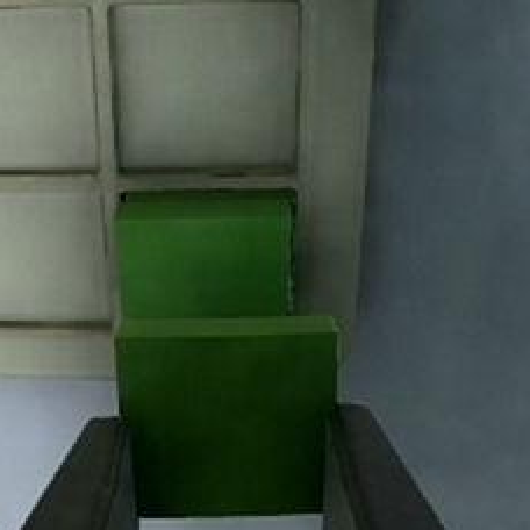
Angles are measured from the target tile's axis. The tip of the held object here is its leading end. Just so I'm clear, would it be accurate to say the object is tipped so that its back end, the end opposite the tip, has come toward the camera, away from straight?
Yes
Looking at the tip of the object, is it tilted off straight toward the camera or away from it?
Away
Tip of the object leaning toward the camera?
No
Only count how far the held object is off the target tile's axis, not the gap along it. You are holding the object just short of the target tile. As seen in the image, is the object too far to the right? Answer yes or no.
Yes
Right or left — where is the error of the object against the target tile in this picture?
Right
